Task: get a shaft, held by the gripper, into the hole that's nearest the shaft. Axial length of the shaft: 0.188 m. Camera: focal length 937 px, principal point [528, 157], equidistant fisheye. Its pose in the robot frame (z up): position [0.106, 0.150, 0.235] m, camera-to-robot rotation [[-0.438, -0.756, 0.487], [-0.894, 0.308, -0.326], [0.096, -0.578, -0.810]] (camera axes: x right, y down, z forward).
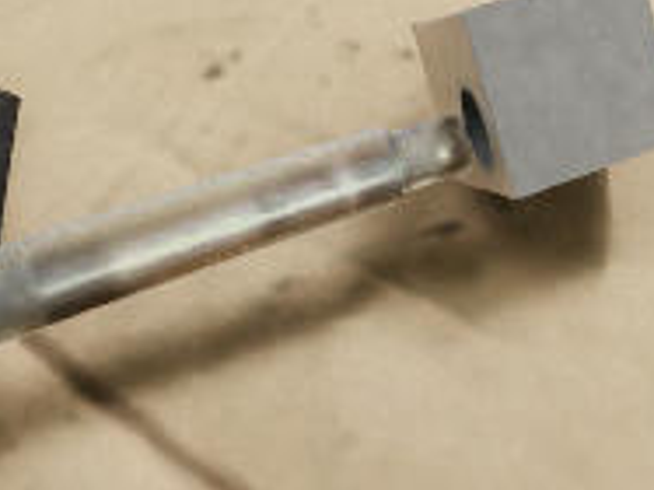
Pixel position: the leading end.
[462, 141]
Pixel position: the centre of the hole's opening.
[476, 128]
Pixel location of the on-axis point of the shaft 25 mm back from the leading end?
[352, 176]
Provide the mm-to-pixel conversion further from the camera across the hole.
1.3
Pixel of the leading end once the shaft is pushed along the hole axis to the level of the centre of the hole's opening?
[478, 136]
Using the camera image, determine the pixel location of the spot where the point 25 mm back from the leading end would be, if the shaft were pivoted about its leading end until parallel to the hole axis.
[352, 178]
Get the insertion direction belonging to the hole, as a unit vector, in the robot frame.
[0.00, -1.00, 0.00]
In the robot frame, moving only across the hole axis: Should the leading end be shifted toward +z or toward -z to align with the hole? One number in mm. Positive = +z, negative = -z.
1.6
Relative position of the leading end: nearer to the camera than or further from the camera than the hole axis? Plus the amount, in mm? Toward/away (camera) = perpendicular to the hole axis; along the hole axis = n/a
Hard to tell from this view: somewhere between 8.0 mm nearer and 3.0 mm further. A closer look or another angle would help.
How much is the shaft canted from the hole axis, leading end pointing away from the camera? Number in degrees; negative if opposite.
1
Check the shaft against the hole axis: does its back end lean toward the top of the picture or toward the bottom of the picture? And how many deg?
1 deg up
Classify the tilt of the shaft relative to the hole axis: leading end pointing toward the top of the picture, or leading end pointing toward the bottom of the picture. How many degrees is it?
1 deg down
